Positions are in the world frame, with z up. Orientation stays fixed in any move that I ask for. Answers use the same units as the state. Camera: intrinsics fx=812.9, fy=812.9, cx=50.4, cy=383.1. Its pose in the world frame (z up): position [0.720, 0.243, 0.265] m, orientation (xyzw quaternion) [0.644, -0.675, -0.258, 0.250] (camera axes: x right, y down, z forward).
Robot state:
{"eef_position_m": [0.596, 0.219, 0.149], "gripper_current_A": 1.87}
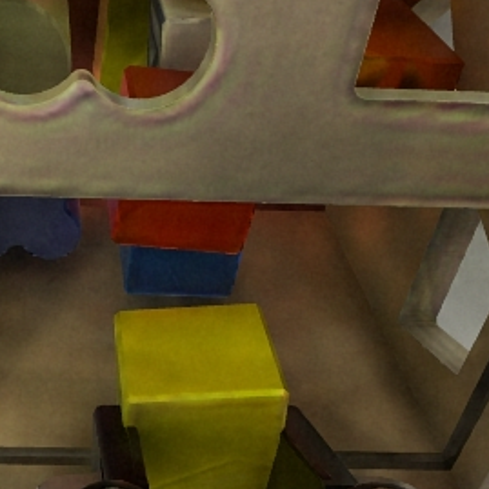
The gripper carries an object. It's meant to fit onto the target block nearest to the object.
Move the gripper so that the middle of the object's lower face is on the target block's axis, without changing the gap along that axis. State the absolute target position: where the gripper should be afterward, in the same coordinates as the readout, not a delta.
[0.595, 0.213, 0.149]
